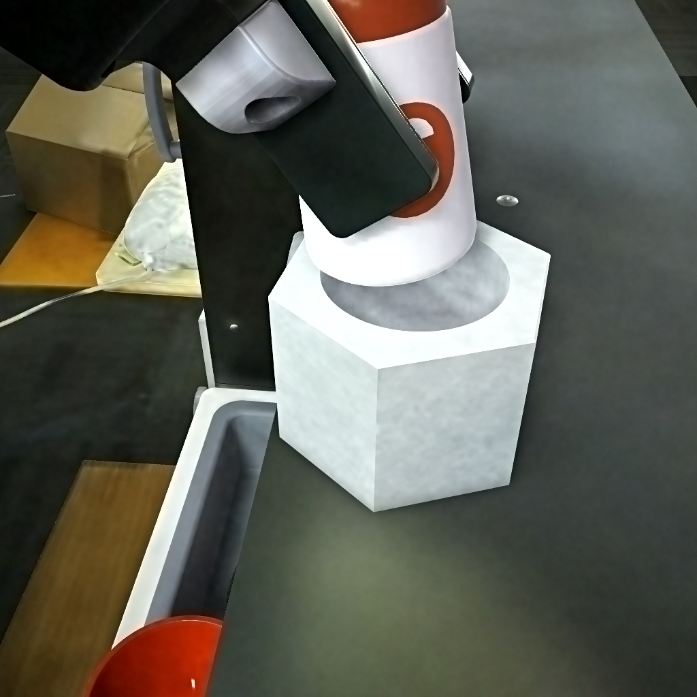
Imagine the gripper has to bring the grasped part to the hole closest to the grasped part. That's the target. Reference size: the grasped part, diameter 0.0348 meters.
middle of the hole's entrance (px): (414, 272)
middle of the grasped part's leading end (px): (391, 245)
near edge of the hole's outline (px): (412, 331)
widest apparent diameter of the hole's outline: 190 px
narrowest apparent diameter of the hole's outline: 107 px
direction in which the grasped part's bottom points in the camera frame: [0.14, 0.79, 0.60]
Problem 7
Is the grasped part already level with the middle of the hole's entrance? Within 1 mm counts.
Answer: no
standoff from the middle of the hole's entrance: 6.3 mm
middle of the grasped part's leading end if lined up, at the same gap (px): (416, 247)
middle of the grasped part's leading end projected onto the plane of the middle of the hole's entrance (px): (390, 270)
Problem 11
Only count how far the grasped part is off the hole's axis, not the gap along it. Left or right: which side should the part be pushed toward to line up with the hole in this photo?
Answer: right
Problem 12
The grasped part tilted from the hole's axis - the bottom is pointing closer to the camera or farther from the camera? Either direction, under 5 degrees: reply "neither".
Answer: neither
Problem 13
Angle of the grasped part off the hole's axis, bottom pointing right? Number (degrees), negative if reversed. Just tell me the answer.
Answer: 8
